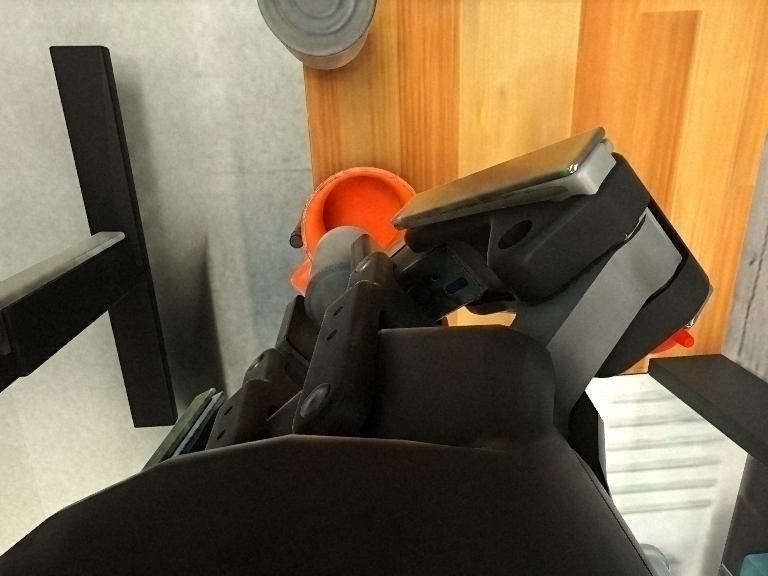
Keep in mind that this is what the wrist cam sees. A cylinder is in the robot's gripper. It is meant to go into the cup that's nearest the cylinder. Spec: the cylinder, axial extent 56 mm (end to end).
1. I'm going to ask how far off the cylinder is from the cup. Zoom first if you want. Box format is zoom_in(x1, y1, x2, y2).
zoom_in(220, 90, 530, 400)
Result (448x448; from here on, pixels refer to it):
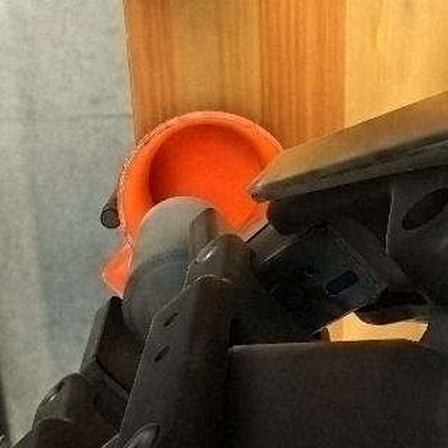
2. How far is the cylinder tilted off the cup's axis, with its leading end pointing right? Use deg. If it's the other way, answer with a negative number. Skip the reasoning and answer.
0.5
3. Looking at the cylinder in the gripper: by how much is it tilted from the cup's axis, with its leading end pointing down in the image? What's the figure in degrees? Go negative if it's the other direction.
-0.4
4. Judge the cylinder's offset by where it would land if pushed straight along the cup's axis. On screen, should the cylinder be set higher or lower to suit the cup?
higher
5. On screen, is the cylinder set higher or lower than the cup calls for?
lower
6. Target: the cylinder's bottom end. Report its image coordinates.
(184, 243)
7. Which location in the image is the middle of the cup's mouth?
(209, 204)
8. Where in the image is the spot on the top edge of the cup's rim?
(208, 117)
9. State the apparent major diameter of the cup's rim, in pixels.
171
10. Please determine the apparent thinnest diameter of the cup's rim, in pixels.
166
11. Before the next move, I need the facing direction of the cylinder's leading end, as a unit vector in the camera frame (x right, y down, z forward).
[-0.06, -0.34, 0.94]
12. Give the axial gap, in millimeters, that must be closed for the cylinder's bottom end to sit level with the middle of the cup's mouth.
Hard to tell when looking along the axis: probably 4 to 28 mm. A side view would help.
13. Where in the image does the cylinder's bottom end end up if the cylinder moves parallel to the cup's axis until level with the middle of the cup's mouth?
(184, 225)
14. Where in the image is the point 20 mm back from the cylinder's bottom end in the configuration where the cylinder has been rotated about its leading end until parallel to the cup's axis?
(184, 263)
